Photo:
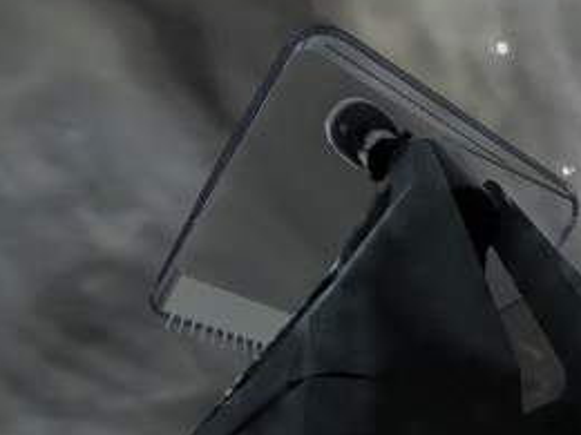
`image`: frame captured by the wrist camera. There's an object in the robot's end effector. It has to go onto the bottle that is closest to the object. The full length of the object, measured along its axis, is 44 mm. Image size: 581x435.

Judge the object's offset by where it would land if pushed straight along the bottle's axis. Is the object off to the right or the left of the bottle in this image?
The right

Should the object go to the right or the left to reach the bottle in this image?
The left
